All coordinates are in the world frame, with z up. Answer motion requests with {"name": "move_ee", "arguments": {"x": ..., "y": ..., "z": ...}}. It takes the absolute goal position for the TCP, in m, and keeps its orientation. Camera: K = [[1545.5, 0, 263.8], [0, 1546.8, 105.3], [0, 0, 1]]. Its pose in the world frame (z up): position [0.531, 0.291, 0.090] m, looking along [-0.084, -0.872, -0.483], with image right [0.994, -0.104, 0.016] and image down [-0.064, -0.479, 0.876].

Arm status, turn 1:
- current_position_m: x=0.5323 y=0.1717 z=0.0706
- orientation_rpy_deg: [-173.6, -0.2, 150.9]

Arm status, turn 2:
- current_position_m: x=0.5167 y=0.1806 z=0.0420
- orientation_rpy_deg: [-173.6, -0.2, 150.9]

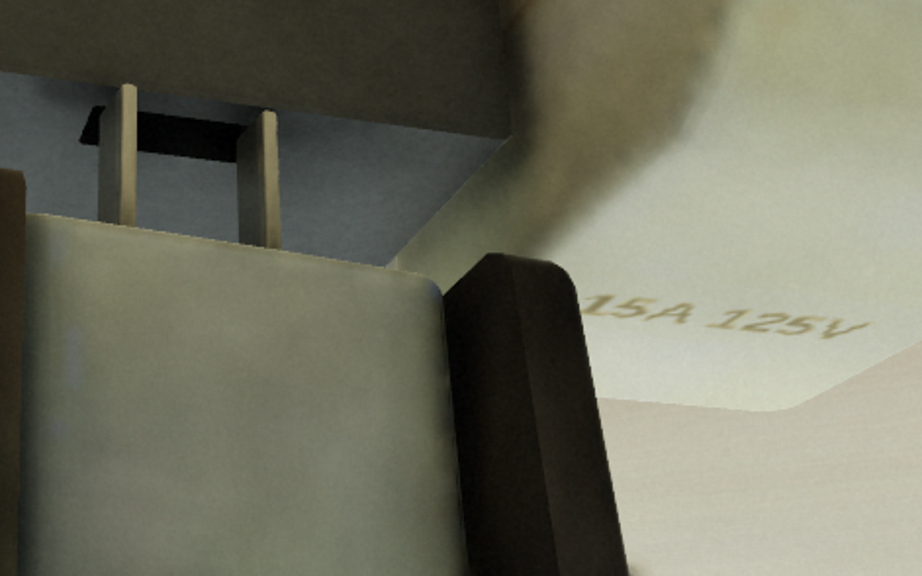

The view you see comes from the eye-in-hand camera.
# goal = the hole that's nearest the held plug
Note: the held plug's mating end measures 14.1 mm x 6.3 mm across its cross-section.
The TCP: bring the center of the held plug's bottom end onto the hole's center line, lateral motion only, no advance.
{"name": "move_ee", "arguments": {"x": 0.5142, "y": 0.1748, "z": 0.0420}}
